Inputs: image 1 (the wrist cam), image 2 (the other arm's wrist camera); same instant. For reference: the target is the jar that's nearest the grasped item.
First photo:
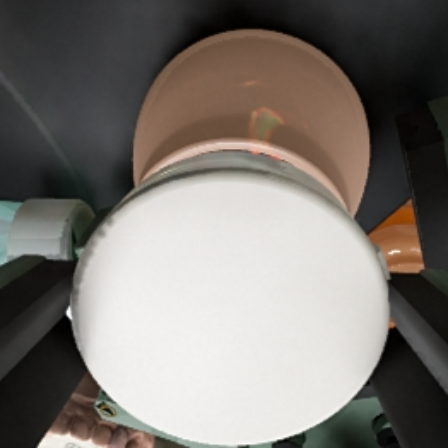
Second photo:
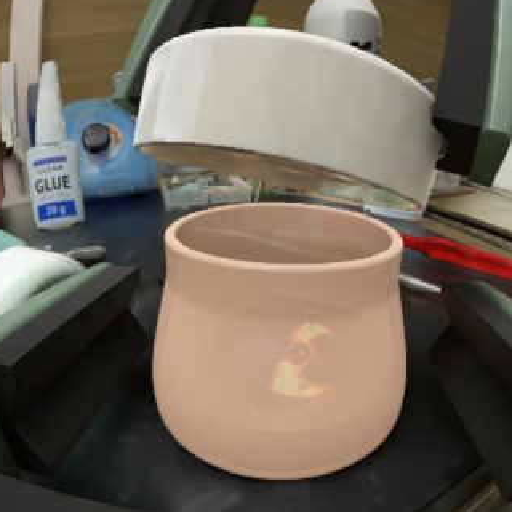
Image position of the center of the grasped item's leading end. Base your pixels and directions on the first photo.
(231, 286)

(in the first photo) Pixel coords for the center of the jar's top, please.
(237, 244)

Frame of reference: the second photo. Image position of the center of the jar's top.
(284, 225)

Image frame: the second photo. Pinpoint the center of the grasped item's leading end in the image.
(278, 177)

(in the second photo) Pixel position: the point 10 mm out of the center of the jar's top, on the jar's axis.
(286, 178)

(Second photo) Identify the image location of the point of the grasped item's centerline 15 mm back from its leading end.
(294, 105)

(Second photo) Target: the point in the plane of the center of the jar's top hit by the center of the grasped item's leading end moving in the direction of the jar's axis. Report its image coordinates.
(276, 228)

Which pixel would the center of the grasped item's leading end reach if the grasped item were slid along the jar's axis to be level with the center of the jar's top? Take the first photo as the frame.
(236, 254)

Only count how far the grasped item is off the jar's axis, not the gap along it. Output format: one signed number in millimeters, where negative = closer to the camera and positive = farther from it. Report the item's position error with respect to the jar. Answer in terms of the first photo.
3

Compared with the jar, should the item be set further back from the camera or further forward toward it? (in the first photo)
Further forward

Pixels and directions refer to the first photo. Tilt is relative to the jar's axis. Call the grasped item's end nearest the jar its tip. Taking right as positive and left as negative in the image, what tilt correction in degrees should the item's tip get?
3°

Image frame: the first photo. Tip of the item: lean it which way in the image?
Right

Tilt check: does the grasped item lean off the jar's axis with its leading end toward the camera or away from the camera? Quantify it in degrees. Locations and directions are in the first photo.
Away, 16°

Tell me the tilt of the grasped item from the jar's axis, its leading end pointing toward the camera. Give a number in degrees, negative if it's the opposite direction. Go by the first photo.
-16

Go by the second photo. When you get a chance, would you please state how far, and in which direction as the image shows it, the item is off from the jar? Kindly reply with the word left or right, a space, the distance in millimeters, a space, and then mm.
left 2 mm
